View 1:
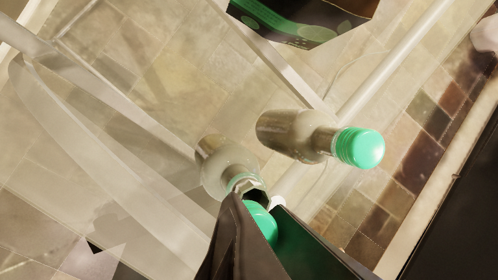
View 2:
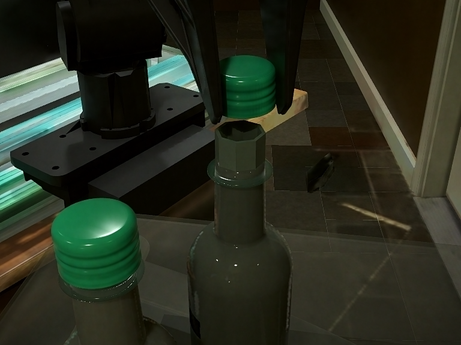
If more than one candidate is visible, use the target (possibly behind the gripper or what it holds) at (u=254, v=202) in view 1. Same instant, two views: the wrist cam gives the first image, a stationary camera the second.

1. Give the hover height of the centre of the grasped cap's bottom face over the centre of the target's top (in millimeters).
6.7
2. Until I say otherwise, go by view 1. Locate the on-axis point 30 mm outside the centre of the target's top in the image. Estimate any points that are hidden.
(273, 227)
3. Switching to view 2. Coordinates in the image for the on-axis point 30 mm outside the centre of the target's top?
(240, 58)
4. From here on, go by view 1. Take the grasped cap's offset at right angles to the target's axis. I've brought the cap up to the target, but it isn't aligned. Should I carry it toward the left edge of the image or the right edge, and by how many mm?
The right edge, 7.4 mm
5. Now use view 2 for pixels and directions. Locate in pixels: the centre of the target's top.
(240, 131)
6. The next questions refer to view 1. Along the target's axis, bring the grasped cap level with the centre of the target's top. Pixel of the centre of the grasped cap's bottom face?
(241, 218)
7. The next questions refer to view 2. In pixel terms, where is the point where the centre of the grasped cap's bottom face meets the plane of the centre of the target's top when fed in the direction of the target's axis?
(243, 119)
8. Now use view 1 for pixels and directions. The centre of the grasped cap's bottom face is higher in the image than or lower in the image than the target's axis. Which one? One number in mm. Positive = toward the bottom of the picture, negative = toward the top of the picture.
8.1
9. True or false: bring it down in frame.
False
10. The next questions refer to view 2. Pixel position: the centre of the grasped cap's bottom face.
(244, 104)
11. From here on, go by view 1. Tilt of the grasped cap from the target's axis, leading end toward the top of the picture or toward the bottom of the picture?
Down
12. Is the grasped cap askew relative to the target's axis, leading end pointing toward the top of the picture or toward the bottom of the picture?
Down
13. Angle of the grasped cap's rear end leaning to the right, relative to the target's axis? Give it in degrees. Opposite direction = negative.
3
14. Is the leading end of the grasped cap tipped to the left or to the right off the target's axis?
Left
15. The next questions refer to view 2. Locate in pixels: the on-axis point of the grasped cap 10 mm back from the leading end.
(243, 81)
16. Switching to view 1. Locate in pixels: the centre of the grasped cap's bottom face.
(244, 223)
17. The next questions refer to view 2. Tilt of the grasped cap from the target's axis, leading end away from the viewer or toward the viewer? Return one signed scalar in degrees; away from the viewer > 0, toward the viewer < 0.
3
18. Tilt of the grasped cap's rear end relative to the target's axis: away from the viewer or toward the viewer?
Toward
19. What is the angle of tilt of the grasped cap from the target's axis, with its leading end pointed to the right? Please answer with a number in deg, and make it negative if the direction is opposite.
2
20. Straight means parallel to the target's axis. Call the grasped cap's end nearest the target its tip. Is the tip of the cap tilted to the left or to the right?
The tip is tilted to the right.
